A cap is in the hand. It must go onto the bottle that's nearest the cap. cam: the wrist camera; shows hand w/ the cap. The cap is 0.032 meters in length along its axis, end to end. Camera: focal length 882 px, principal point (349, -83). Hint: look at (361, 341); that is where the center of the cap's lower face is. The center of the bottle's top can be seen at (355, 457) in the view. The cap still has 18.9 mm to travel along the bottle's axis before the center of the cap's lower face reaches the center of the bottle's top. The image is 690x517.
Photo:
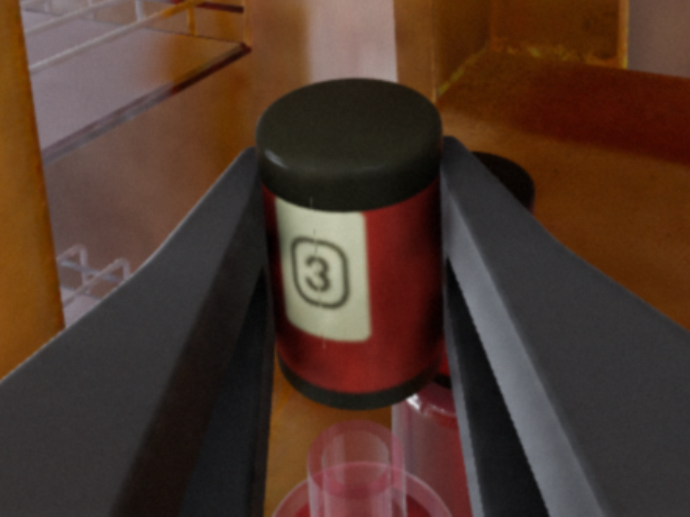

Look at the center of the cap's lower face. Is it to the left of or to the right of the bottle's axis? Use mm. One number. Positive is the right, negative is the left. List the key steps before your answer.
Bottom at (361, 341), bottle at (355, 457)
Gap along the axis ≈ 18.9 mm
Pushed straight on, it lands at (367, 466)
Its miss has a component of 11.6 px to the right
Scale that way ≈ 7.54 px/mm
Offset = 11.6 / 7.54 = 1.5 mm
Answer: 1.5

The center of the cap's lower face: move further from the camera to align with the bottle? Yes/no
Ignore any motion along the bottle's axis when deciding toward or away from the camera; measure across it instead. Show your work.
Bottom at (361, 341), bottle at (355, 457)
Gap along the axis ≈ 18.9 mm
Pushed straight on, it lands at (367, 466)
Its miss has a component of 9.4 px nearer to the camera
Scale that way ≈ 6.2 px/mm
Offset = 9.4 / 6.2 = 1.5 mm
Answer: Yes

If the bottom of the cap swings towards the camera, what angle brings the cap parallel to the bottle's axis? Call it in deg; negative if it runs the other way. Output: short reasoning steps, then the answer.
Bottom at (361, 341)
30 mm back along its center line: (348, 130)
If it were straight, that would be at (350, 123)
The difference has a component of 6.3 px nearer to the camera
At about 3.81 px/mm, that's 6.3 / 3.81 = 1.7 mm
Its tail end leans asin(1.7 / 30) = 3° that way, so its bottom points further from the camera
Answer: 3

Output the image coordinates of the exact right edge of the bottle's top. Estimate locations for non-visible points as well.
(404, 454)

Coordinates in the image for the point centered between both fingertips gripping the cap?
(352, 180)

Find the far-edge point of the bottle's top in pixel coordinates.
(353, 419)

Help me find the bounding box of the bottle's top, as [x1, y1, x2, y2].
[307, 419, 404, 499]
